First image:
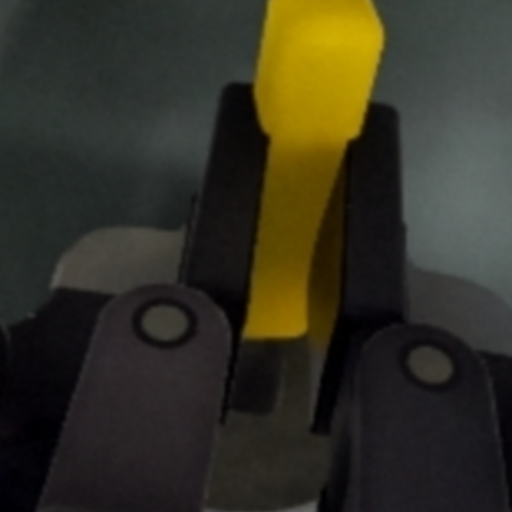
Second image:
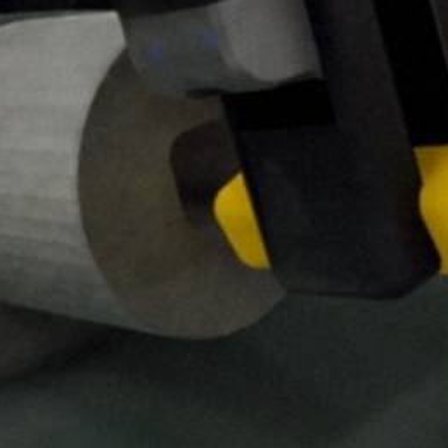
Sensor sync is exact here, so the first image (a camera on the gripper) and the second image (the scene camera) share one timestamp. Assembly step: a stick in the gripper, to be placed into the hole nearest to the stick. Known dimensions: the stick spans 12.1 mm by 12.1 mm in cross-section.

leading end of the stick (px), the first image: (263, 313)
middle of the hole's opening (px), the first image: (235, 371)
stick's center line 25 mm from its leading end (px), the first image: (290, 183)
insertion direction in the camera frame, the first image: [-0.15, 0.84, 0.52]
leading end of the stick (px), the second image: (247, 212)
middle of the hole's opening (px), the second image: (215, 171)
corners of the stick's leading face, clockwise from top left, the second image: (200, 202), (254, 153), (291, 221), (240, 272)
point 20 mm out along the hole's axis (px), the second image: (318, 177)
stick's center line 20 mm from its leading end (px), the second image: (354, 210)
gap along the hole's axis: 7.6 mm
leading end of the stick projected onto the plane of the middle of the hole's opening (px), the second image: (210, 209)
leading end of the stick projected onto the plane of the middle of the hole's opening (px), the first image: (255, 350)
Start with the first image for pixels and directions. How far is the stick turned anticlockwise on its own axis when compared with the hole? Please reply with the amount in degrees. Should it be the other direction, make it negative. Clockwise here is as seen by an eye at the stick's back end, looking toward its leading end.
14
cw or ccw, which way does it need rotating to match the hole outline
cw
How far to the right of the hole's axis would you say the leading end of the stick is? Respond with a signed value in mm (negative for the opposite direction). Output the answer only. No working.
2.2
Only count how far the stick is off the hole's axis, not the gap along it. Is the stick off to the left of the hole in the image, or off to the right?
It's off to the right.
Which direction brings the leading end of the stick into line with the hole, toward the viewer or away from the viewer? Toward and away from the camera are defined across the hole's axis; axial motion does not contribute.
toward
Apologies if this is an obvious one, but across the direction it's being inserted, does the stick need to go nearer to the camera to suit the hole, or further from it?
nearer
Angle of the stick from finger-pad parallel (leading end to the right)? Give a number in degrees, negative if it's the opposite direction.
0
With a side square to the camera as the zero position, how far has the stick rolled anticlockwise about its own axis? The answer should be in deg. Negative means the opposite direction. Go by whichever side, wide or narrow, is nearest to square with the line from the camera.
18
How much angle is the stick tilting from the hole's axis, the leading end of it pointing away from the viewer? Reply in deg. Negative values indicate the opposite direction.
4
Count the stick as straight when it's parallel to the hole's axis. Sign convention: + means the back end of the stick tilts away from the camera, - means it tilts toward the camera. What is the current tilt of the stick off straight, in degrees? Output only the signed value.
-4
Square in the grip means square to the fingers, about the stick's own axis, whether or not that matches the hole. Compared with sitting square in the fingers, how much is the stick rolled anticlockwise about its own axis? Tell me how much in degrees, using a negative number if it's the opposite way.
14
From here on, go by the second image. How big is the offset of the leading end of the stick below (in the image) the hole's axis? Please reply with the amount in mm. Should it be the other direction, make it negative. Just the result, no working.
5.1
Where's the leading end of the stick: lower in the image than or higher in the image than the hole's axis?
lower
